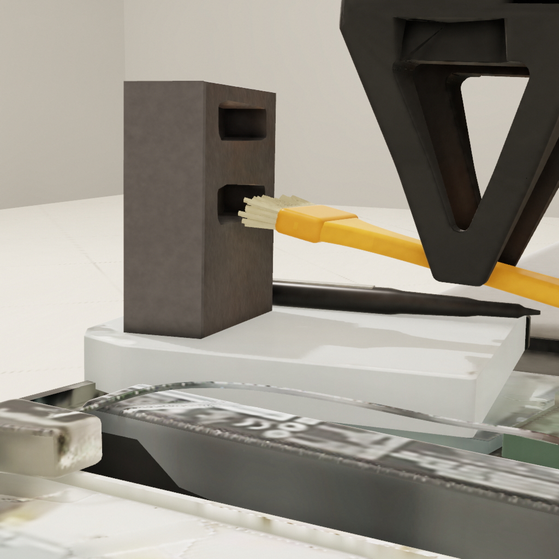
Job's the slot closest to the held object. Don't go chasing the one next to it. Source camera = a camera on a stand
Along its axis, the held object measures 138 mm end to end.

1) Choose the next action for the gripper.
Tilt the held object's tail end 12.5 deg up in the image and 5.1 deg away from the camera, pivoting on its leading end. Move the held object 1.4 mm up in the image and 2.4 mm toward the camera. Then guide it straight in.
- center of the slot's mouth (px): (242, 202)
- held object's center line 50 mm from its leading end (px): (412, 250)
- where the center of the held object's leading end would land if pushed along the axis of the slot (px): (245, 206)
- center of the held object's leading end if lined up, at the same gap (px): (262, 203)
